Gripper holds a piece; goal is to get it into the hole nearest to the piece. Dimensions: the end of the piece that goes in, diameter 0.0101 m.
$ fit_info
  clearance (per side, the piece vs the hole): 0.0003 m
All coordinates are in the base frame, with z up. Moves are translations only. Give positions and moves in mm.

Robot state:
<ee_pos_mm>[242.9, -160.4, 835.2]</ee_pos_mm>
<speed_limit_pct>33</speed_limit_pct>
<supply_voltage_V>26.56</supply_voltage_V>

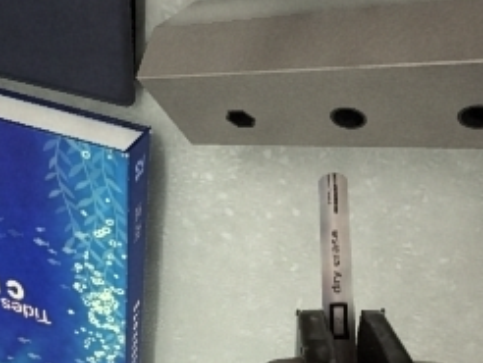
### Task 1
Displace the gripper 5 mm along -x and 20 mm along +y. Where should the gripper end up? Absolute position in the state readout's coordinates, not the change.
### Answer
[237.9, -140.4, 835.2]
